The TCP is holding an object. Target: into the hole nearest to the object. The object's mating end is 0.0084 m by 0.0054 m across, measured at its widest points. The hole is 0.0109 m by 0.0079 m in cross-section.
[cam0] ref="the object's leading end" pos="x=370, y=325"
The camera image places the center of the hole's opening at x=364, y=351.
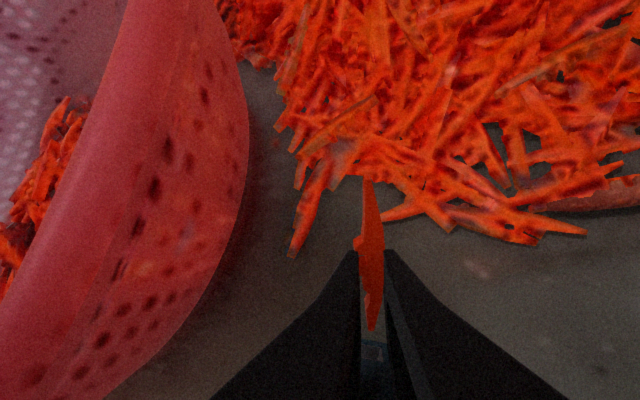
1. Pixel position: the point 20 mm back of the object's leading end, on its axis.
x=370, y=268
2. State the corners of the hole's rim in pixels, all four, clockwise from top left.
x=348, y=342, x=379, y=347, x=381, y=361, x=348, y=354
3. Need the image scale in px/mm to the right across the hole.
3.0
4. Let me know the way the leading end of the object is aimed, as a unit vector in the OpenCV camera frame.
[0.05, 0.94, 0.33]
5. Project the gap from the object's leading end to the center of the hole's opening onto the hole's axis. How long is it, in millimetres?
12.9 mm
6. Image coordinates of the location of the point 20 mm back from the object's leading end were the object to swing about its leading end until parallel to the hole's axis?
x=381, y=264
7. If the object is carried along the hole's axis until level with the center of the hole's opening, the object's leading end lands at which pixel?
x=363, y=363
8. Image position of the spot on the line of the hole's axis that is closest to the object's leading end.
x=371, y=315
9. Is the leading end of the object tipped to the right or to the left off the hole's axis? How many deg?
8 deg right
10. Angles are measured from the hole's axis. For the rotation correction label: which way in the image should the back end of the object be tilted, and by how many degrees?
Right, 8°
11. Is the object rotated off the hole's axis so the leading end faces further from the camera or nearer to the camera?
further
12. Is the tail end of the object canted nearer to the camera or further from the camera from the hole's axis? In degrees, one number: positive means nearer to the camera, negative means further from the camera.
+14
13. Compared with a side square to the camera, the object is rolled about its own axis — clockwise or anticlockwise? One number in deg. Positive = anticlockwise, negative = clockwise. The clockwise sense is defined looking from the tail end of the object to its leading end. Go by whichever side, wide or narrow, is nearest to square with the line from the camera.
+8
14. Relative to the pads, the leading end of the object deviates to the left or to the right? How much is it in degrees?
1 deg left
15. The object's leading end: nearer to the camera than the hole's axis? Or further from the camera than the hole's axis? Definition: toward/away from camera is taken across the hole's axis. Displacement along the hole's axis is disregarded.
nearer
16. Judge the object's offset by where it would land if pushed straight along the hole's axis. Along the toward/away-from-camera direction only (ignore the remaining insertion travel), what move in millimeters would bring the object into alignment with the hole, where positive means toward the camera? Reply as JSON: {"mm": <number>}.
{"mm": -7.2}
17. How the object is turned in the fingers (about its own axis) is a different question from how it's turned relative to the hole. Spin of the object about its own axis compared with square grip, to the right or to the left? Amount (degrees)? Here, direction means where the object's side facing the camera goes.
6 deg right
